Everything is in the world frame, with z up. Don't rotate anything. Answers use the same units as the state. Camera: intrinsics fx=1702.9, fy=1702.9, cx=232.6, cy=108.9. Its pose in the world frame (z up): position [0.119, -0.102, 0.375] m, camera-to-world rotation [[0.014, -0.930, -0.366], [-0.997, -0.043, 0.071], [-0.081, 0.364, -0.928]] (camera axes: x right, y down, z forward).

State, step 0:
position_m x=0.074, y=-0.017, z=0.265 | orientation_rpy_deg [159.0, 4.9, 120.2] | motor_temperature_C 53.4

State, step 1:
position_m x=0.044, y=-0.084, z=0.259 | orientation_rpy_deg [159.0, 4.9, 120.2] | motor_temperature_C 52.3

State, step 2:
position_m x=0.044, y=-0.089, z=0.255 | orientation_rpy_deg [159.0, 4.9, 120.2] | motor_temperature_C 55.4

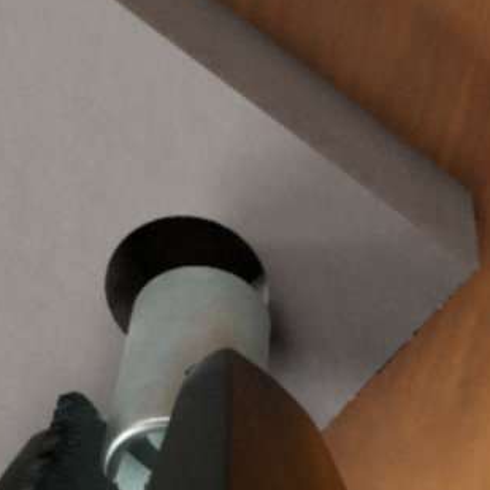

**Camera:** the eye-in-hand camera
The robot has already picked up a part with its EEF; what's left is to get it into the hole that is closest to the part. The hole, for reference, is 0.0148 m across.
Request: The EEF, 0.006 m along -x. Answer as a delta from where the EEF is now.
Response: x=-0.006, y=0.000, z=0.000
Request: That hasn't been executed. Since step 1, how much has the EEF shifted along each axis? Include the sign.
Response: x=0.000, y=-0.005, z=-0.004
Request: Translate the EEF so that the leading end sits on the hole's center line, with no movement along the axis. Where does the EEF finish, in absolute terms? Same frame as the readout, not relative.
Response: x=0.046, y=-0.087, z=0.255
